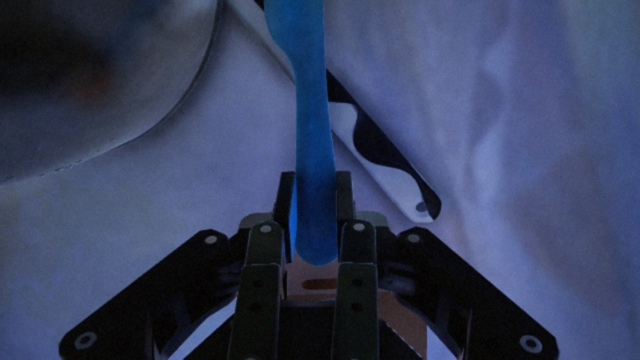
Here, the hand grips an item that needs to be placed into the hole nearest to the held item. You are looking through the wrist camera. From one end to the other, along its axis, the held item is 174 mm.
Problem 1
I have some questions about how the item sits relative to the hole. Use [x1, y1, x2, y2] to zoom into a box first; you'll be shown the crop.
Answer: [210, 110, 450, 350]
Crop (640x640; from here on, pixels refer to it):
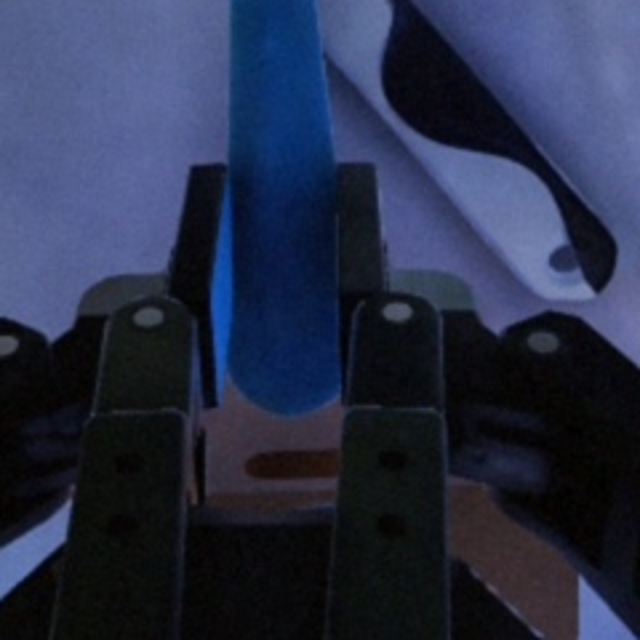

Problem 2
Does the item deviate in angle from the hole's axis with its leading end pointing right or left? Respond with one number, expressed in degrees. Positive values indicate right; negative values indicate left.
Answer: -1

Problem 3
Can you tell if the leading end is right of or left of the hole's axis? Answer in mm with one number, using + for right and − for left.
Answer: -3

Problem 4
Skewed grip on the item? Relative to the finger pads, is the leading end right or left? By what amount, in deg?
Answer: 2 deg right

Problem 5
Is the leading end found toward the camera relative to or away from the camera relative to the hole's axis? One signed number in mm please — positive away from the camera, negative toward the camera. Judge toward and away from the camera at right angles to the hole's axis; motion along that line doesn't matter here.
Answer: +1

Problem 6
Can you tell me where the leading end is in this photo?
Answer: (291, 416)

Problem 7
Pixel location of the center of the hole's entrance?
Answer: (312, 463)

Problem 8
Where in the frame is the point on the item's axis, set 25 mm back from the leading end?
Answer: (285, 282)

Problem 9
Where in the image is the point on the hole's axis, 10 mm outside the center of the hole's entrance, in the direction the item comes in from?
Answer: (308, 413)

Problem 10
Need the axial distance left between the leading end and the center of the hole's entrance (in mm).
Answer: 9

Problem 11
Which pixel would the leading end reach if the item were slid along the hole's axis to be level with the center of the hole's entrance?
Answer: (294, 463)

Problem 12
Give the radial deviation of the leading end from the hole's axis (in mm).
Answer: 3
